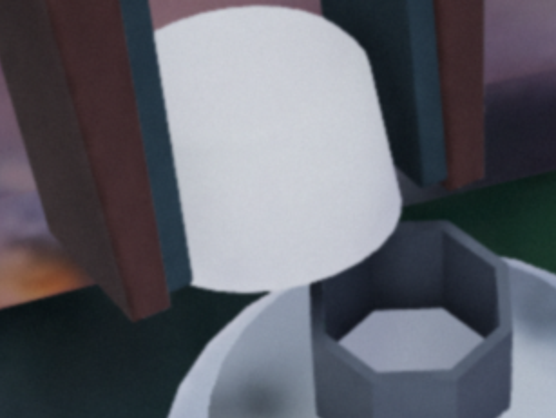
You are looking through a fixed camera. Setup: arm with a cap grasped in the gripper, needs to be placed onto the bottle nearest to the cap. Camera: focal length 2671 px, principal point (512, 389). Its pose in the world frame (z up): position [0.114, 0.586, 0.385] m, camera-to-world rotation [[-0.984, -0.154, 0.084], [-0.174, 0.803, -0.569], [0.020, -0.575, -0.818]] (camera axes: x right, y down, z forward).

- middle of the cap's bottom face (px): (271, 217)
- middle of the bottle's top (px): (411, 298)
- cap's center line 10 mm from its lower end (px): (257, 138)
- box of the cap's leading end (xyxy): [141, 148, 401, 292]
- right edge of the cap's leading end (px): (401, 201)
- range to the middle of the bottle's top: 29.2 cm
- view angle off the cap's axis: 58°
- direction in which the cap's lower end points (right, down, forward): [0.09, 0.80, 0.60]
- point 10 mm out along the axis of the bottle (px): (410, 241)
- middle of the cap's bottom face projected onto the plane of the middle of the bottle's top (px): (275, 264)
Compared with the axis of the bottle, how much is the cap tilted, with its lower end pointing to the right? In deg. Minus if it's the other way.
5
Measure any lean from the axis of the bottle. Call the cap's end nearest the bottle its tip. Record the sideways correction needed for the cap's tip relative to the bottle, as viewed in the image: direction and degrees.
Left, 5°
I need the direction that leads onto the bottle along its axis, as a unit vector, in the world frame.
[0.00, 0.00, -1.00]
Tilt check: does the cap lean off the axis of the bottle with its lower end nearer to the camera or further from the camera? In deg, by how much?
18° nearer
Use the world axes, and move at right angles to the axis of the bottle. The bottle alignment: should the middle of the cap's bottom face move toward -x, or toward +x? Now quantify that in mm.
15.5 mm -x
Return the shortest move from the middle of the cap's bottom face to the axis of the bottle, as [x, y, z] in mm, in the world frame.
[-15.5, 1.7, 0.0]
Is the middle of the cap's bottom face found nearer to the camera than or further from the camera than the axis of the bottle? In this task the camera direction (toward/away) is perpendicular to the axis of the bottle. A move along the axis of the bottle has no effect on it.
further
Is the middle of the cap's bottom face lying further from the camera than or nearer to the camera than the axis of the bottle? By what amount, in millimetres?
5.6 mm further
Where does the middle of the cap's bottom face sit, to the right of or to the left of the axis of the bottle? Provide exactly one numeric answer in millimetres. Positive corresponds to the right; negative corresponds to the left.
-14.6
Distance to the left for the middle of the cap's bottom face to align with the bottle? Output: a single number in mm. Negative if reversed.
-14.6
